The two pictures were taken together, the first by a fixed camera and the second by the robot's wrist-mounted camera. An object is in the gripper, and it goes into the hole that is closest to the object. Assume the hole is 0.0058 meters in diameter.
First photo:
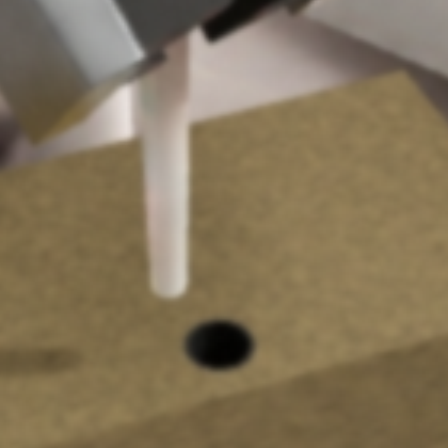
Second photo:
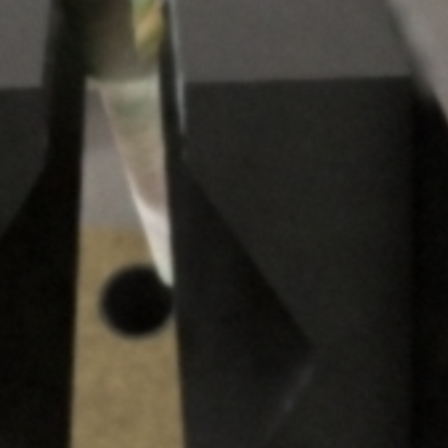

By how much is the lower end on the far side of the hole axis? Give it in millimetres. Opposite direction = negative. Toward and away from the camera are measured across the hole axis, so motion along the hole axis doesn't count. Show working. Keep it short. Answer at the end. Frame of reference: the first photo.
The first photo: lower end at (168, 285), hole at (219, 344)
The second photo: lower end at (179, 268), hole at (138, 301)
Let g be the gap along the axis, d the offset away from the first photo's camera, and s the offset to the right in the first photo
s ≈ -4.6 mm
In the first photo it looks 5.6 mm out along the axis: 0.68 g + 0.73 d + 0.02 s = 5.6
In the second photo it looks 1.3 mm out along the axis: 0.4 g - 0.63 d + 0.67 s = 1.3
Solving: g = 9.4 mm, d = -1.0 mm
Final answer: -1.0
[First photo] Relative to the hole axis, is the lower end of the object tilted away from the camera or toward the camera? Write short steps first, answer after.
If it were straight, the object would be seen about 45° from end-on
It's seen about 43° from end-on
Its tail end leans 45 - 43 = 2° toward the camera, so its lower end points away from the camera
Final answer: away
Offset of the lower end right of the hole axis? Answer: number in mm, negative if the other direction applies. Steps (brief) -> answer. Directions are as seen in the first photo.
Lower end at (168, 285), hole at (219, 344)
Gap along the axis ≈ 9.4 mm
Pushed straight in, it lands at (172, 353)
Its miss has a component of 47.0 px left
Scale that way ≈ 10.31 px/mm
Offset = 47.0 / 10.31 = 4.6 mm
Final answer: -4.6
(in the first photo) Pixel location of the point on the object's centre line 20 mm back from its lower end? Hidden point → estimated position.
(161, 122)
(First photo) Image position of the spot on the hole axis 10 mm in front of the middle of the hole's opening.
(217, 271)
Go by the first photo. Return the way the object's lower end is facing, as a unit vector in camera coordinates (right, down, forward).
[0.09, 0.74, 0.66]
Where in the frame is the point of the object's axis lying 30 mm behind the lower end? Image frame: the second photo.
(132, 74)
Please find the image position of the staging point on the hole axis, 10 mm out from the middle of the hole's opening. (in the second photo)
(122, 252)
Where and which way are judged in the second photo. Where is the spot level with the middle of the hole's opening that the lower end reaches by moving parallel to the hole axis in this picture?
(192, 314)
